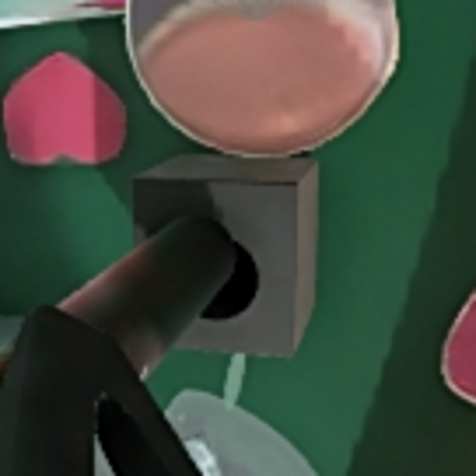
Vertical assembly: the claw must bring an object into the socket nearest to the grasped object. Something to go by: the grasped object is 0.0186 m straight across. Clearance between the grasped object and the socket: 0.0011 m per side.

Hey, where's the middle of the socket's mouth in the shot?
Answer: x=214, y=278
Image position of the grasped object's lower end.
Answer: x=198, y=253
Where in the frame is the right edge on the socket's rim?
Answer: x=258, y=282
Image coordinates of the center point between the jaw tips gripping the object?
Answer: x=20, y=359
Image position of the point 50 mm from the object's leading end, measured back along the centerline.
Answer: x=133, y=313
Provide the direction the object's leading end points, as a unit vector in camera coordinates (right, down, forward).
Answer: [0.35, -0.28, 0.89]
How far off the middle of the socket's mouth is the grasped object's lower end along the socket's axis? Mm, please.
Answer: Can't tell exactly from this far: probably 0 to 17 mm. A closer look would help.
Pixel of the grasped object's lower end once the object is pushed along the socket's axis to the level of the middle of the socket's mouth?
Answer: x=199, y=251
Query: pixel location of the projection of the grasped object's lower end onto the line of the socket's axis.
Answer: x=213, y=279
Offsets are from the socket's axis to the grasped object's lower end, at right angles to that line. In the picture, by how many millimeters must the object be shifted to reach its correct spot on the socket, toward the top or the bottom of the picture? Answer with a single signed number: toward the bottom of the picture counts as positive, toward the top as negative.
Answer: +6.0 mm
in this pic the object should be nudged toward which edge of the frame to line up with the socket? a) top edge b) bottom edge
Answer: b
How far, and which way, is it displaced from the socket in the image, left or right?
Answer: 4.0 mm left
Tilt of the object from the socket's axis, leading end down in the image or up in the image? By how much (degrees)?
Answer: 0 degrees
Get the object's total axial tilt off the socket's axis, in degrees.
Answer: 0 degrees
